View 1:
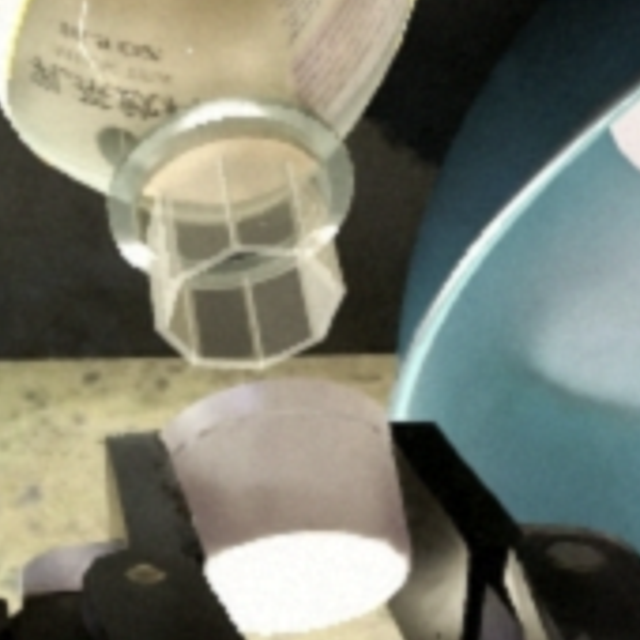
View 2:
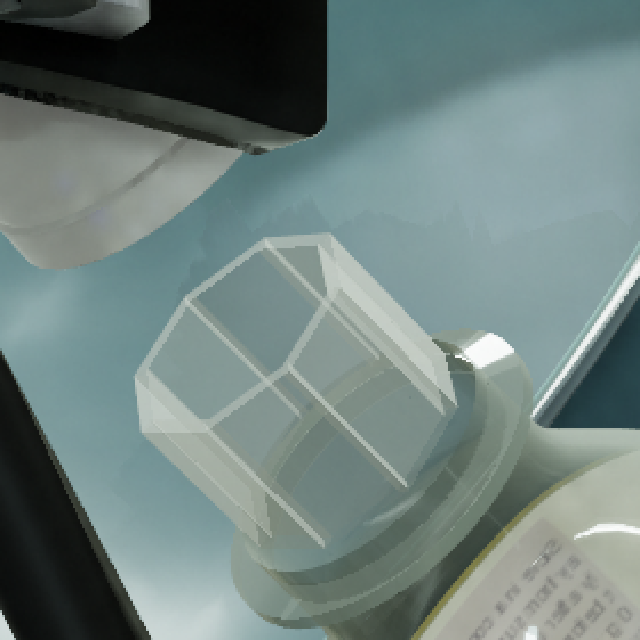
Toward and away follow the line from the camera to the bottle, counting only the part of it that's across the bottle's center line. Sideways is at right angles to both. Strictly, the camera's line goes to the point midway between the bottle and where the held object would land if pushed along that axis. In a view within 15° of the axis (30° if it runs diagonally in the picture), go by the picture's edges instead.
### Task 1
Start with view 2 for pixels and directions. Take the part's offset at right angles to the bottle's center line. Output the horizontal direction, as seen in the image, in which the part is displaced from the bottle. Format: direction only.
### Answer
right
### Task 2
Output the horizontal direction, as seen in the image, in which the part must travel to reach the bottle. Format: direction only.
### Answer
left
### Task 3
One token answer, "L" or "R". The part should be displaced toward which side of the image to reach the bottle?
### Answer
L
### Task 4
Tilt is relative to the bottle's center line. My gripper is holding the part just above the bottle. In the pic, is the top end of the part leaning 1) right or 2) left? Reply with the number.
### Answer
1
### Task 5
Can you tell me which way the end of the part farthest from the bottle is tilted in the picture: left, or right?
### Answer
Right
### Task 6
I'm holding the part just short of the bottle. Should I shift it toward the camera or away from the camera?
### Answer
I should shift it toward the camera.
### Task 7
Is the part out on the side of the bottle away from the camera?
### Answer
Yes
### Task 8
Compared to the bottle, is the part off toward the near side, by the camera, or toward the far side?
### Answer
Toward the far side, 6.3 mm.
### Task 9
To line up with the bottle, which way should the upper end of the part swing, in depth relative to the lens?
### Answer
Toward the lens
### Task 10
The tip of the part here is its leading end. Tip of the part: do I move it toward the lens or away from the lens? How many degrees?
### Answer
Away from the lens, 3°
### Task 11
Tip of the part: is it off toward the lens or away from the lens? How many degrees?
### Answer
Toward the lens, 3°
